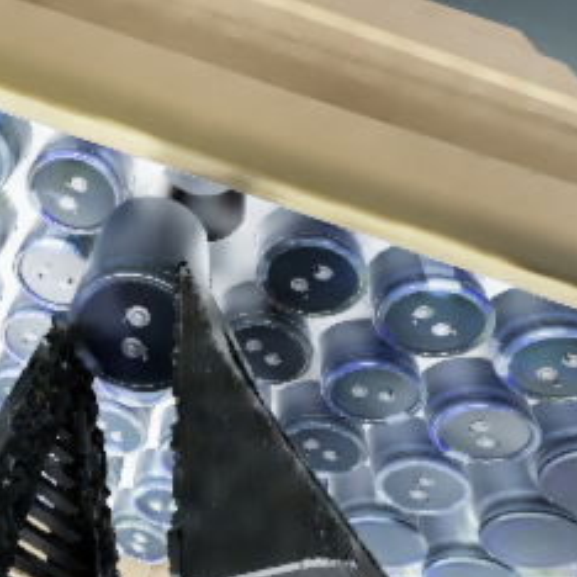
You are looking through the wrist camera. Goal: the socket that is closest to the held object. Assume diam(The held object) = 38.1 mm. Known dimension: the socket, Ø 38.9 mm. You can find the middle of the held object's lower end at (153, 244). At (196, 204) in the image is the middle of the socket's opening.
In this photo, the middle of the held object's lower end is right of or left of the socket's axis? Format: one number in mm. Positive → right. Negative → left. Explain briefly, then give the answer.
Leading end at (153, 244), socket at (196, 204)
Gap along the axis ≈ 27.4 mm
Pushed straight in, it lands at (163, 198)
Its miss has a component of 33.5 px left
Scale that way ≈ 2.55 px/mm
Offset = 33.5 / 2.55 = 13.1 mm
Answer: -13.1
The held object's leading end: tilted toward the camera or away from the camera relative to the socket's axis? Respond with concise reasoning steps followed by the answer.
If it were straight, the held object would be seen about 41° from end-on
It's seen about 29° from end-on
Its back end leans 41 - 29 = 12° toward the camera, so its leading end points away from the camera
Answer: away
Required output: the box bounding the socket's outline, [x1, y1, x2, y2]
[146, 162, 247, 243]
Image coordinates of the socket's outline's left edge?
(146, 194)
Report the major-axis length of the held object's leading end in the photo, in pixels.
109 px
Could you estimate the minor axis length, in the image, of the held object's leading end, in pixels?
96 px
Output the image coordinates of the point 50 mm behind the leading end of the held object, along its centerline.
(135, 335)
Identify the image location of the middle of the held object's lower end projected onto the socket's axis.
(190, 251)
